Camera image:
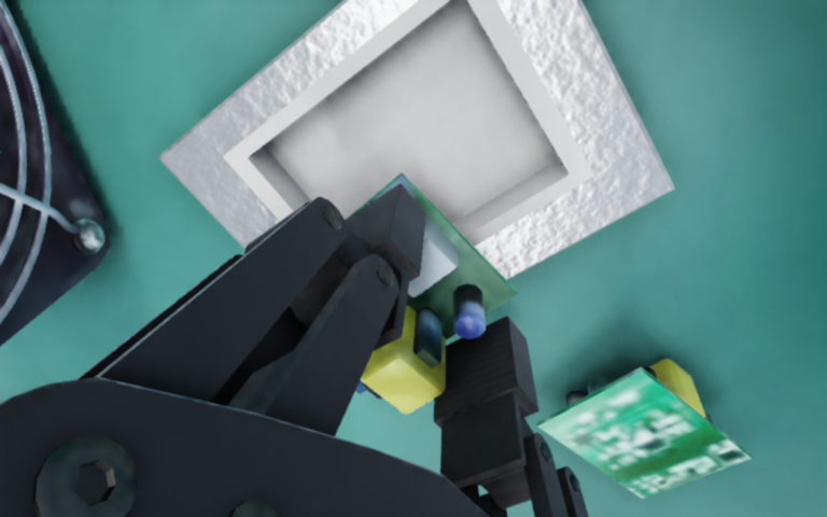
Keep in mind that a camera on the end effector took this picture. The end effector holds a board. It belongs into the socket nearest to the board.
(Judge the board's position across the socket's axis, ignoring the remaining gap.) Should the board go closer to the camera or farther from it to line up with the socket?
Closer
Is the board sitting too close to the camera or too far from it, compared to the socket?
Too far
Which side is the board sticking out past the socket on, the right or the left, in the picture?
left
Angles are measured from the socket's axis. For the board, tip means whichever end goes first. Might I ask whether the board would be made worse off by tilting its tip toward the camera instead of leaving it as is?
Yes
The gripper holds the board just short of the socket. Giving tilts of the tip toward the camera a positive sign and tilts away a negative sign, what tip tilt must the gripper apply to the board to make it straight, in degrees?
-4.2°
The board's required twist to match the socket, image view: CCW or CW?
CW
